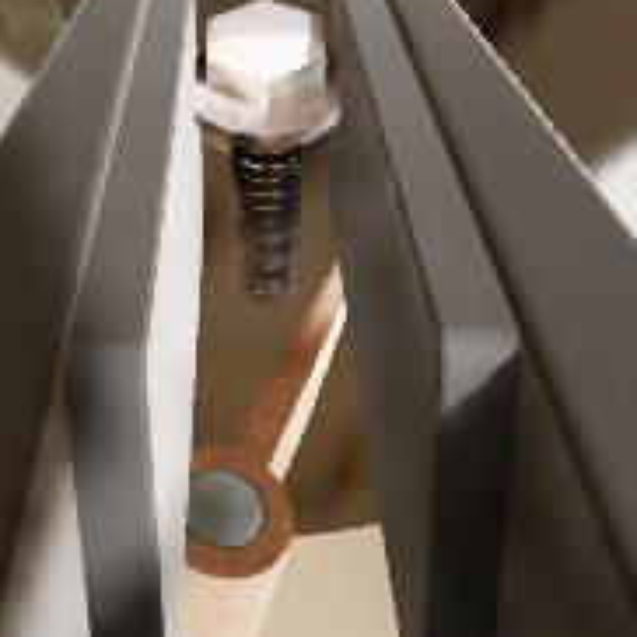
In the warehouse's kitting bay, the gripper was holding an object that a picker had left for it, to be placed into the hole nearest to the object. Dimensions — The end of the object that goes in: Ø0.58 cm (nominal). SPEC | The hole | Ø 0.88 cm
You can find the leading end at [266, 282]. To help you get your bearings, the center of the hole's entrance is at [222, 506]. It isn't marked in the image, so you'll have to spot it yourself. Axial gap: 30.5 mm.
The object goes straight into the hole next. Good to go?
No. Tilt the object's rear end 11° right and 16° away from the camera, pivoting on its leading end. Shift the object 3 mm right and 3 mm away from the camera. Then push it straight in.
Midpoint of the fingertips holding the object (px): [265, 97]
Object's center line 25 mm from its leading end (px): [265, 64]
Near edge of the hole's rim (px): [210, 544]
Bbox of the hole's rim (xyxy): [181, 470, 263, 547]
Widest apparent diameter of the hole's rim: 86 px
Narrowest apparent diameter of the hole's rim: 72 px
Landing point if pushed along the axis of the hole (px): [189, 524]
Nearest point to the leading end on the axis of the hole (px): [301, 271]
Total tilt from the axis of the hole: 19°
